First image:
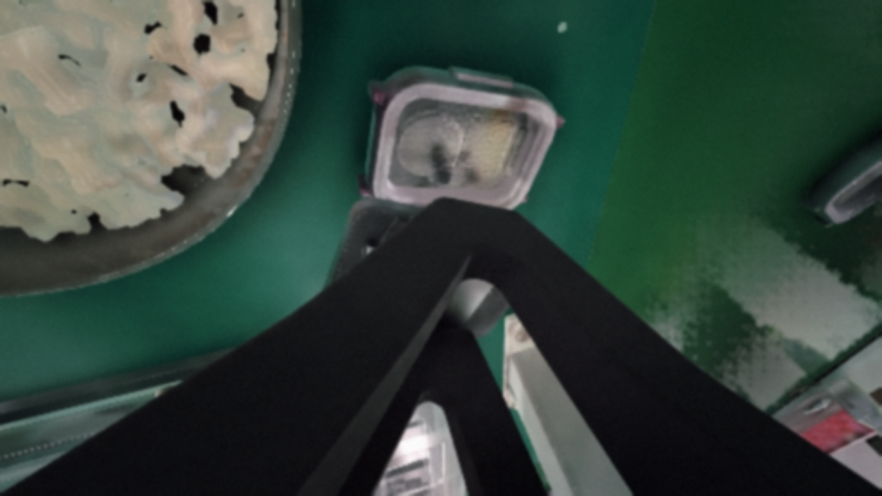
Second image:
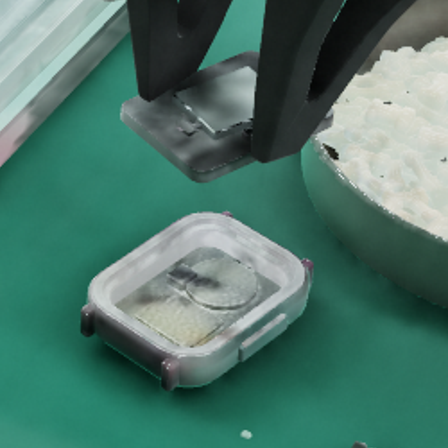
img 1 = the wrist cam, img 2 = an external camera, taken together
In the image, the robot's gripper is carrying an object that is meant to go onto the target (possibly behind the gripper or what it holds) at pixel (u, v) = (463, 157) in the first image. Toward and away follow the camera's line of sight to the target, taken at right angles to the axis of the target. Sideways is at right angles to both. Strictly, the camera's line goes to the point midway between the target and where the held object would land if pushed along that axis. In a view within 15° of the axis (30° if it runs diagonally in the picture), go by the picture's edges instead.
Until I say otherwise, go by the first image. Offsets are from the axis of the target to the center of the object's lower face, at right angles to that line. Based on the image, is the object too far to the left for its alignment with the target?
Yes
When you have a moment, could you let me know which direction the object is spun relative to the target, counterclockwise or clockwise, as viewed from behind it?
Clockwise
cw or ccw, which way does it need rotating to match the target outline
ccw
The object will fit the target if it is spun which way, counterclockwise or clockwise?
counterclockwise
